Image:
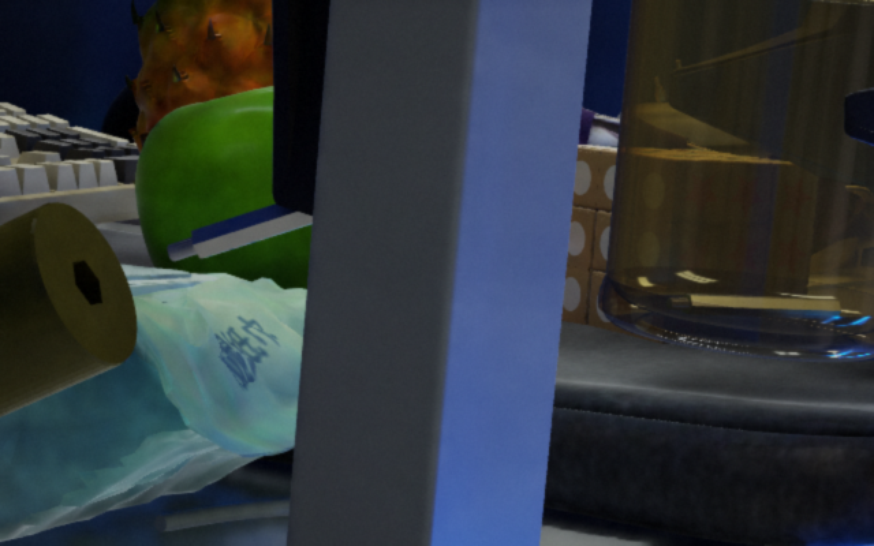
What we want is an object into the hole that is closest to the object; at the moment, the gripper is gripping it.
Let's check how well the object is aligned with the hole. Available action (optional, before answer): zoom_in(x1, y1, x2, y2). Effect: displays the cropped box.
zoom_in(0, 100, 350, 450)
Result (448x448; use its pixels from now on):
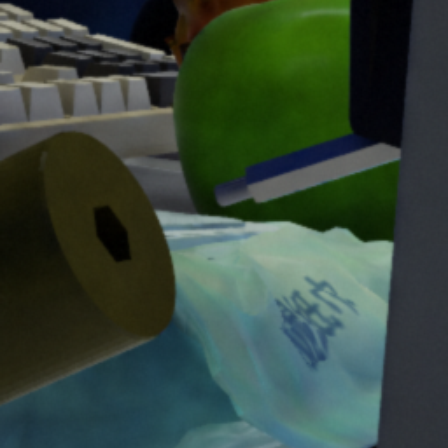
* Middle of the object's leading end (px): (218, 196)
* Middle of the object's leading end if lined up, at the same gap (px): (205, 191)
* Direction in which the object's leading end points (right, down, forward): [-0.93, 0.29, 0.22]

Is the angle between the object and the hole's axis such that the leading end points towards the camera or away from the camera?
Towards
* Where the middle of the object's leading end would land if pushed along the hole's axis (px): (125, 238)
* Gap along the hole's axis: 14.3 mm
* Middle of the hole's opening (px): (112, 233)
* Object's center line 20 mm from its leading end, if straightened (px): (351, 136)
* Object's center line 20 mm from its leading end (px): (361, 150)

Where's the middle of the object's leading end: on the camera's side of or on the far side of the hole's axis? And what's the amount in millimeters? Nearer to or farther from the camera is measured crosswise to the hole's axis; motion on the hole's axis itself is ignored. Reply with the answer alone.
Far side, 2.9 mm

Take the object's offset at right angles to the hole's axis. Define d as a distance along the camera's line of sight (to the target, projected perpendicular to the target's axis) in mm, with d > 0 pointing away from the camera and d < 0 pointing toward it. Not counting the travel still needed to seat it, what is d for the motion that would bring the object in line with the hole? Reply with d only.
-2.9
